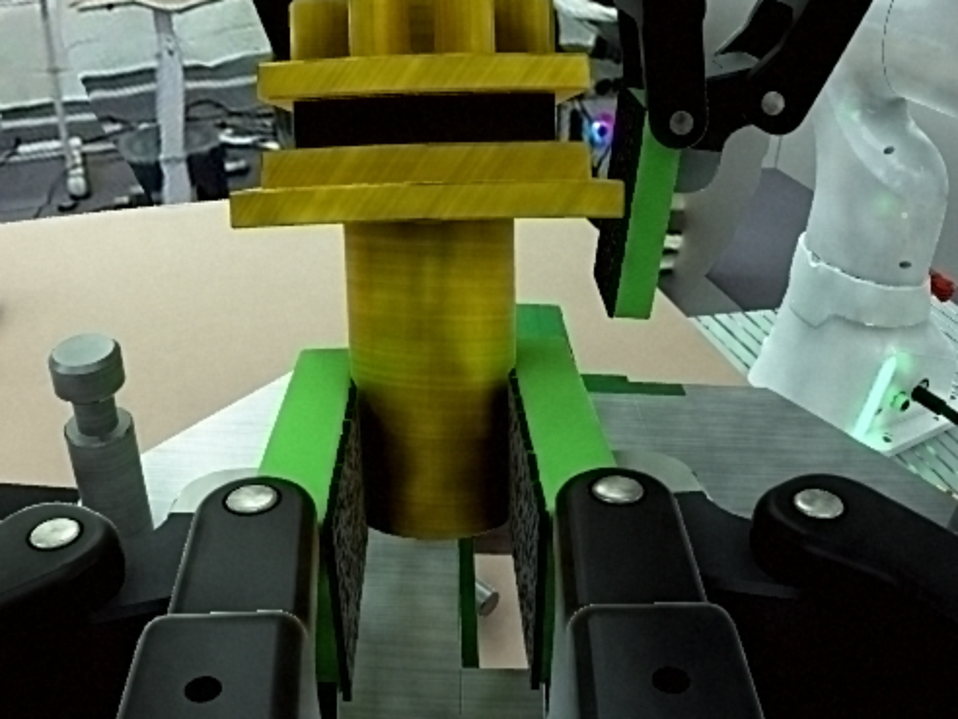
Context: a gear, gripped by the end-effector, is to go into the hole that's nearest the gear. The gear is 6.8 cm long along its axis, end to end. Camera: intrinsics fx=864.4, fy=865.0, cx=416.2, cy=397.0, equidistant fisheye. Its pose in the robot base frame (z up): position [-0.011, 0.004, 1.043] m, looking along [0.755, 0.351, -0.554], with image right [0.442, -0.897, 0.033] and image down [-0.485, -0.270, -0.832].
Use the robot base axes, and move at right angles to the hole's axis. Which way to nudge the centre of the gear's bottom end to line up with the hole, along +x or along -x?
+x
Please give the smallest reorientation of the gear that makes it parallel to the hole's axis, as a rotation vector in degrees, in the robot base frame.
[11, -15, 0]
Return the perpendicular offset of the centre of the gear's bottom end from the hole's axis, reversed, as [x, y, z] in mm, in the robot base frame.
[10.3, -19.7, 0.0]
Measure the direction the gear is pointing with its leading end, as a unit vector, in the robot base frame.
[-0.25, -0.20, -0.95]
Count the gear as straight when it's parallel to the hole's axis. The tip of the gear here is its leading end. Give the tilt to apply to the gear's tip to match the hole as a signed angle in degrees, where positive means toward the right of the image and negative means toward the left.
-7°
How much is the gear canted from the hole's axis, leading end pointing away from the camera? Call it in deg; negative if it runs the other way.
-18
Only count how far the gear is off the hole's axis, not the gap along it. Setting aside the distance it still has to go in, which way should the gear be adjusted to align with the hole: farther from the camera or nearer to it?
Farther
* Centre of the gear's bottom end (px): (436, 508)
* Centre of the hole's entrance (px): (577, 574)
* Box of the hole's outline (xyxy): [456, 494, 717, 666]
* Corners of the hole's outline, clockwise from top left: (456, 494), (667, 499), (717, 664), (461, 666)
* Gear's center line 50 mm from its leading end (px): (426, 140)
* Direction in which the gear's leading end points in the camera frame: [0.03, 0.96, 0.26]
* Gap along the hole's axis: 13.3 mm
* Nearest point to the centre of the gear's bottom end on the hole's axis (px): (591, 508)
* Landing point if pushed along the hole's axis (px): (432, 575)
